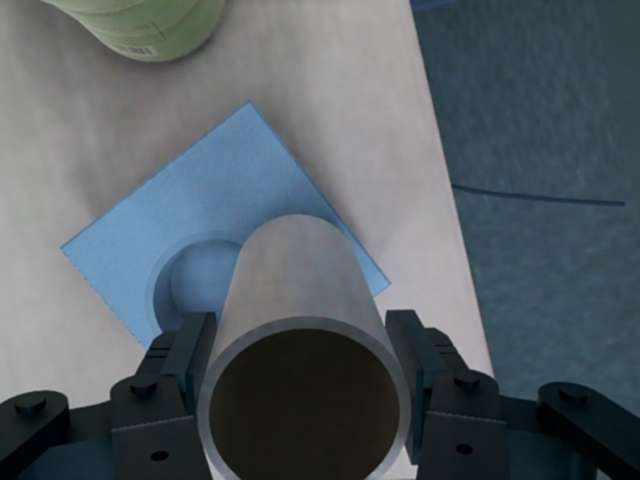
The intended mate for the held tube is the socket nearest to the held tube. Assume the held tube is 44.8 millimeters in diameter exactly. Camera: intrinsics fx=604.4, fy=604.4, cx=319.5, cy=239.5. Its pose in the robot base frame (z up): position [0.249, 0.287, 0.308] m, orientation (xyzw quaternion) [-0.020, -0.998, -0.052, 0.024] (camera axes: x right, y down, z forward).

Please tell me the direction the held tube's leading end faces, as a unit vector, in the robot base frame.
[0.00, -0.15, -0.99]

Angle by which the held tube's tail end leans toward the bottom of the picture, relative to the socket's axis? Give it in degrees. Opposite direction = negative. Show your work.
Leading end at [297, 274]
50 mm back along its center line: [300, 327]
If it were straight, that would be at [299, 302]
The difference has a component of 25.6 px toward the bottom of the picture
At about 3.45 px/mm, that's 25.6 / 3.45 = 7.4 mm
Its tail end leans asin(7.4 / 50) = 9° that way, so its leading end points toward the top of the picture
Final answer: 9

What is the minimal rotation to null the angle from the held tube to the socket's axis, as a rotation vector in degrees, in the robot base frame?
[9, 0, 0]

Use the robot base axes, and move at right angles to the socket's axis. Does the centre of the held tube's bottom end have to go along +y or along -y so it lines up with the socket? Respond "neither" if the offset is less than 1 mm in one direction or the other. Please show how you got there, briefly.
Move right ≈ -30.3 mm, along [-1.00, 0.04, 0.00]
Move toward the bottom of the picture ≈ 10.8 mm, along [0.04, 1.00, 0.00]
y: -30.3 × 0.04 + 10.8 × 1.0 = 9.6 mm
Final answer: +y

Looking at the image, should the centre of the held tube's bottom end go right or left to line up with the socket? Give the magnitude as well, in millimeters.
left, 30.3 mm

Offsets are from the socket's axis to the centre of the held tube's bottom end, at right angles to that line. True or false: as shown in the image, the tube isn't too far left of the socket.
True

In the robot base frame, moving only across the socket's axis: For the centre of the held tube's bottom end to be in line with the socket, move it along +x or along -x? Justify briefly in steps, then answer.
Move right ≈ -30.3 mm, along [-1.00, 0.04, 0.00]
Move toward the bottom of the picture ≈ 10.8 mm, along [0.04, 1.00, 0.00]
x: -30.3 × -1.0 + 10.8 × 0.04 = 30.7 mm
Final answer: +x

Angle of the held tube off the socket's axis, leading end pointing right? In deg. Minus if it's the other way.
0

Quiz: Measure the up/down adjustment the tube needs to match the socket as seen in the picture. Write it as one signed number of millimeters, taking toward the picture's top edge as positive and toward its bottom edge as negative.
-10.8 mm
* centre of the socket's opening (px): [216, 301]
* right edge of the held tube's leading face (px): [358, 273]
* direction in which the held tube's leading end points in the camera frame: [-0.05, -0.25, 0.97]

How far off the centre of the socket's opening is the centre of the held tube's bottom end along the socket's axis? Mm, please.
Unclear from nearly end-on: roughly 0 to 22 mm. A look from the side would settle it.
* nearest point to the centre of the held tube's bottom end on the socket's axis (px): [214, 304]
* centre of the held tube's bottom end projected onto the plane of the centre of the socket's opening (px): [297, 272]
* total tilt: 9°
